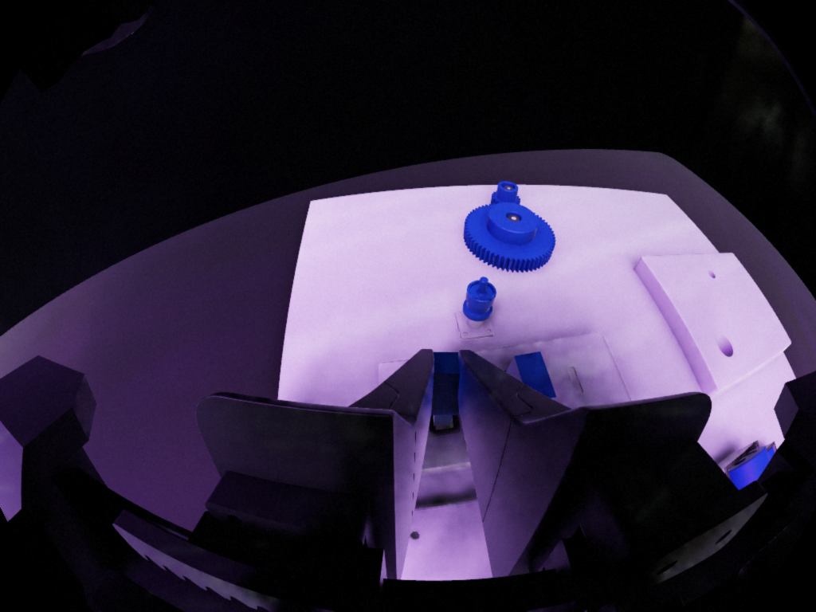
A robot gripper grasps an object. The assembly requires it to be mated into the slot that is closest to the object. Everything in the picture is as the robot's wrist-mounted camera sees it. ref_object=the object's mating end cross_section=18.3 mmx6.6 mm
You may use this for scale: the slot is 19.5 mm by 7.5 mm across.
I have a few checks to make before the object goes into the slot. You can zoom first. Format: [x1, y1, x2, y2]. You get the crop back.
[400, 340, 510, 450]
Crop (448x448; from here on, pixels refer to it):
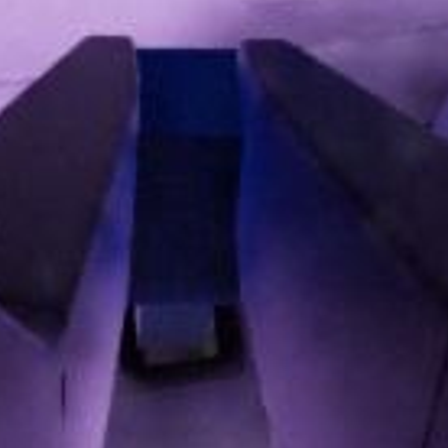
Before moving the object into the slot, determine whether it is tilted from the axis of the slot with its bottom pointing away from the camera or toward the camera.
toward
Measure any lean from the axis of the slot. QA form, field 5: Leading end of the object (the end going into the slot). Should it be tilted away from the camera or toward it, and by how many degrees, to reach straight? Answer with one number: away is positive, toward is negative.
14°
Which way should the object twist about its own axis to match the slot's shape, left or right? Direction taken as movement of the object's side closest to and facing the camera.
right
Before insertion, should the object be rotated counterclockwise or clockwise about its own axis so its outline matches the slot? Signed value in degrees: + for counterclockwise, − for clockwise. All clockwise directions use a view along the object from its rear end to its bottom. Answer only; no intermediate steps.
8
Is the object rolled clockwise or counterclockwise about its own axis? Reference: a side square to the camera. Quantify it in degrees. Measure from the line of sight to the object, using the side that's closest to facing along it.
counterclockwise, 8°
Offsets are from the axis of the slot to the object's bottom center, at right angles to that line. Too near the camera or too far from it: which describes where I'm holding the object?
Too near the camera.
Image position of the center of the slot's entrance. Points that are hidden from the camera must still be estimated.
(167, 271)
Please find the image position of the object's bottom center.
(168, 268)
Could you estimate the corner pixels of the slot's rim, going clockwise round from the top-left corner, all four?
(117, 191), (188, 182), (220, 355), (145, 366)
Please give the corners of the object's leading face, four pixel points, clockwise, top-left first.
(133, 193), (197, 194), (206, 348), (136, 348)
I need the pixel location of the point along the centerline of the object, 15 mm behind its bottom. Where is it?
(180, 173)
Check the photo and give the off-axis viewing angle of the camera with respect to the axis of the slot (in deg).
20°
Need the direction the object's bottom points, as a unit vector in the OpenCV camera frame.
[0.01, 0.79, 0.61]
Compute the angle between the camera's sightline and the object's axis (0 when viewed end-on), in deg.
34°
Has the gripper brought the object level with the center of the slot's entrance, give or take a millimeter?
no
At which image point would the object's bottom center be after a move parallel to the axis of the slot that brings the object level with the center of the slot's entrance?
(164, 289)
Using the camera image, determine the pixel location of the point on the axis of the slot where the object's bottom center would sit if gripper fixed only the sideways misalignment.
(171, 249)
